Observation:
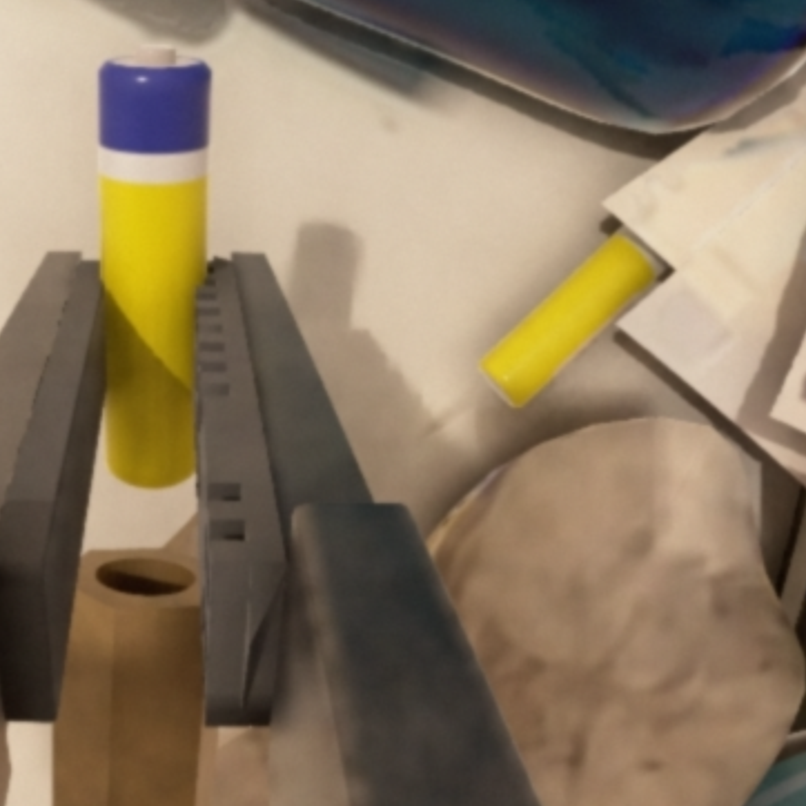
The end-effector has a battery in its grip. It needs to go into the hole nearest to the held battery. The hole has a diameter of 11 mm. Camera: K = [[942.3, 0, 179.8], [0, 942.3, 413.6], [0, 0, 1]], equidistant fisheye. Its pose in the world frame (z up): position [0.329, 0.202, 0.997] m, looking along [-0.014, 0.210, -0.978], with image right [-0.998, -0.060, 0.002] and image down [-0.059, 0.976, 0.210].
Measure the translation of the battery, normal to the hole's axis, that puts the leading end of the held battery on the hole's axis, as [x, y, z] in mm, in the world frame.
[0.2, 0.0, 2.2]
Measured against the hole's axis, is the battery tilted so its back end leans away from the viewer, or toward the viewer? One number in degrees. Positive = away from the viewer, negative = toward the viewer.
-17
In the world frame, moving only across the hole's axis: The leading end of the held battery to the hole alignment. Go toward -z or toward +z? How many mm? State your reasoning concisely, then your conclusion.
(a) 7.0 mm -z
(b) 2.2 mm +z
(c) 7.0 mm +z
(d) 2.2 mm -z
Move to the right ≈ -0.2 mm, along [-1.00, 0.00, -0.01]
Move away from the viewer ≈ -2.2 mm, along [0.01, 0.00, -1.00]
z: -0.2 × -0.01 + -2.2 × -1.0 = 2.2 mm
So: b
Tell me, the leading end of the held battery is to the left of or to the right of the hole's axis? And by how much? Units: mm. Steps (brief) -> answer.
Leading end at (152, 468), hole at (145, 576)
Gap along the axis ≈ 11.7 mm
Pushed straight in, it lands at (147, 568)
Its miss has a component of 1.8 px to the right
Scale that way ≈ 9.08 px/mm
Offset = 1.8 / 9.08 = 0.2 mm
So: Right, 0.2 mm
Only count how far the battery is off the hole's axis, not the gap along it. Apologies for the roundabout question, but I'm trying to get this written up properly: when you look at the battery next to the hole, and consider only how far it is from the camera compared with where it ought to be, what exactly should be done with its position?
Move it closer to the camera
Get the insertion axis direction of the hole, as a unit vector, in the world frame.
[0.00, 1.00, 0.00]
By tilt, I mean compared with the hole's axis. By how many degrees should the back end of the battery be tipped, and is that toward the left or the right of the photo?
3°, toward the right.
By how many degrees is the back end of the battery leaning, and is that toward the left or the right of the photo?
3°, toward the left.
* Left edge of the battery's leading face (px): (105, 467)
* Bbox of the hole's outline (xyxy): [95, 558, 195, 595]
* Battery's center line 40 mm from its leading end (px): (154, 92)
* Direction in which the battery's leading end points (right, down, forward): [-0.01, 0.87, 0.49]
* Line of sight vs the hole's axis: 68 deg
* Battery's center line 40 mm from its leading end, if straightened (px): (175, 90)
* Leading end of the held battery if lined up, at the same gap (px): (150, 473)
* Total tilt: 17 deg
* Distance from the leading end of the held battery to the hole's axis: 2.2 mm
